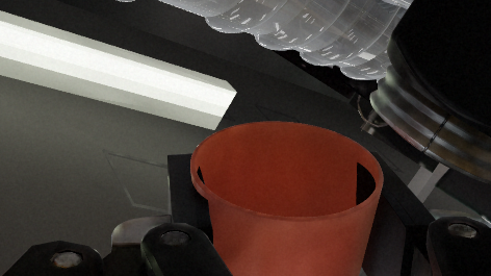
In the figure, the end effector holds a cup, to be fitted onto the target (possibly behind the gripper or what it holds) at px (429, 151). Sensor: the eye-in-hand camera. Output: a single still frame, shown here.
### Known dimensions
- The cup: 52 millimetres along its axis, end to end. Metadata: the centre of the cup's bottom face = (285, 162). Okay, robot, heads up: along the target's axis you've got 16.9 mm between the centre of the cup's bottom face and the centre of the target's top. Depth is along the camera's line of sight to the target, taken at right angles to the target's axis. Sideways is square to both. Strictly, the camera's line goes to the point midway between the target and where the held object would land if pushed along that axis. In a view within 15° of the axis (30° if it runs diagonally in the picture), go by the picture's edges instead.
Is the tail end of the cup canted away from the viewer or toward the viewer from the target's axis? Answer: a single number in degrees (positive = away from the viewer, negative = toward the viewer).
+17

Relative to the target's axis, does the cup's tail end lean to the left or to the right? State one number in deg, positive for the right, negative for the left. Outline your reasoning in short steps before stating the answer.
Leading end at (285, 162)
20 mm back along its center line: (280, 240)
If it were straight, that would be at (239, 235)
The difference has a component of 36.0 px to the right
At about 4.61 px/mm, that's 36.0 / 4.61 = 7.8 mm
Its tail end leans asin(7.8 / 20) = 23° that way, so its leading end points to the left
Final answer: +23
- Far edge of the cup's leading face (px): (307, 122)
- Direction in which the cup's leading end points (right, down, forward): [-0.02, -0.91, -0.40]
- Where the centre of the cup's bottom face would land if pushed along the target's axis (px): (327, 96)
